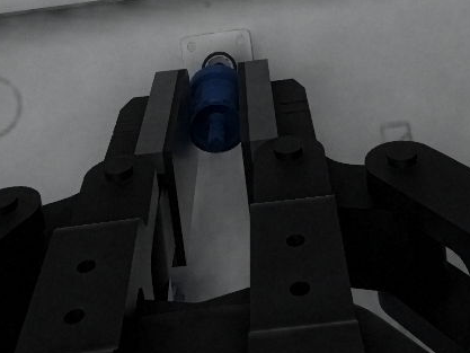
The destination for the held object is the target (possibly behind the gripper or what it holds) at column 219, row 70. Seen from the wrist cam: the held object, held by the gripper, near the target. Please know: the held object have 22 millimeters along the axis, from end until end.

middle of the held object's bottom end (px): [217, 91]
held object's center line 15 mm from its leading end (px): [216, 128]
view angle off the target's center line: 2 deg
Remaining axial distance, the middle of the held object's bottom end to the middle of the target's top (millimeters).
Unclear when looking along the axis: probably 0 to 11 mm. A look from the side would help.
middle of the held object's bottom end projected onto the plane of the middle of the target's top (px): [217, 90]
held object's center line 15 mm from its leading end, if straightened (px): [217, 95]
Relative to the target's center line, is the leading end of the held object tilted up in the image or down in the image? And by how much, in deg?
26 deg up
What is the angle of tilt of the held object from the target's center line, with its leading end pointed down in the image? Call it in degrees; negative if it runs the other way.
-26
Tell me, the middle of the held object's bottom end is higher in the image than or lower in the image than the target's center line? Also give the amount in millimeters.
4.4 mm lower
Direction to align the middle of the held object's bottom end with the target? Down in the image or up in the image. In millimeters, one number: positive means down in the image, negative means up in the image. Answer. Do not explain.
-4.4
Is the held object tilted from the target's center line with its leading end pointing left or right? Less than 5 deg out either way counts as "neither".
neither
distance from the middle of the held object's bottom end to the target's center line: 4.5 mm
